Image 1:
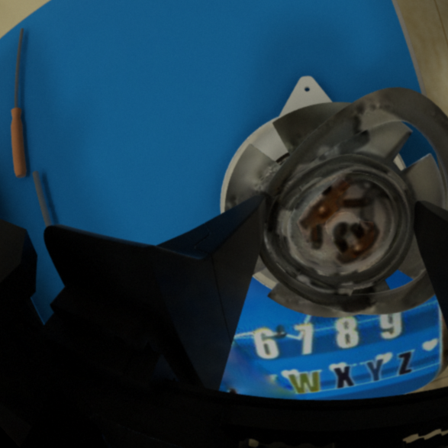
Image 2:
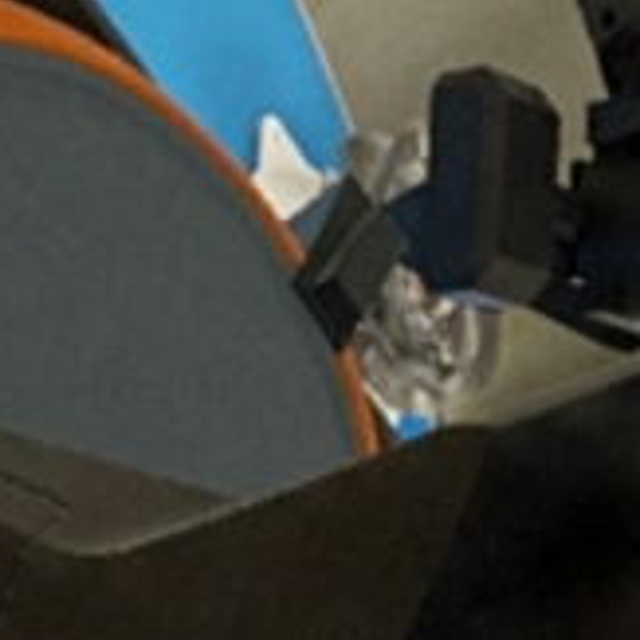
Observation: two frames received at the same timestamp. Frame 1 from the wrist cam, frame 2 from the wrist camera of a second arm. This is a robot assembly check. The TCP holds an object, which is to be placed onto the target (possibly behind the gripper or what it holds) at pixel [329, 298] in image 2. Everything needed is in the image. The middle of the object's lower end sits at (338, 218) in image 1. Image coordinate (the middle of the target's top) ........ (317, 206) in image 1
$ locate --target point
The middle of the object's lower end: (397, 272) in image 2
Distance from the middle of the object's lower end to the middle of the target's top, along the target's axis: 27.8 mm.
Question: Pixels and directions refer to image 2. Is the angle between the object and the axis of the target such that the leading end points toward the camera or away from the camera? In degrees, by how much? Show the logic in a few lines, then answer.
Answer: If it were straight, the object would be seen about 60° from end-on
It's seen about 58° from end-on
Its back end leans 60 - 58 = 2° toward the camera, so its leading end points away from the camera
So: Away, 2°
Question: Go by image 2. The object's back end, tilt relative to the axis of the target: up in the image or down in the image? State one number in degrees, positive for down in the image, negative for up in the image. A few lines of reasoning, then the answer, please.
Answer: Leading end at (397, 272)
10 mm back along its center line: (417, 262)
If it were straight, that would be at (416, 258)
The difference has a component of 3.4 px down in the image
At about 2.85 px/mm, that's 3.4 / 2.85 = 1.2 mm
Its back end leans asin(1.2 / 10) = 7° that way, so its leading end points up in the image
So: 7
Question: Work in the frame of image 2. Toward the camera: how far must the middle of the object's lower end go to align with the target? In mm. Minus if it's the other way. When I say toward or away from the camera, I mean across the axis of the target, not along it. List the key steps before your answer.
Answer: Leading end at (397, 272), target at (329, 298)
Gap along the axis ≈ 27.8 mm
Pushed straight on, it lands at (344, 308)
Its miss has a component of 9.6 px away from the camera
Scale that way ≈ 1.42 px/mm
Offset = 9.6 / 1.42 = 6.8 mm
So: 6.8
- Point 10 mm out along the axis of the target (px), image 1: (317, 208)
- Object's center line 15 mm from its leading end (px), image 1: (342, 227)
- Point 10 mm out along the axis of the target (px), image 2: (348, 285)
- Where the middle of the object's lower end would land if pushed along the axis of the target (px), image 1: (333, 212)
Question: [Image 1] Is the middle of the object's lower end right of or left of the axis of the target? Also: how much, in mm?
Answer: Right, 8.7 mm
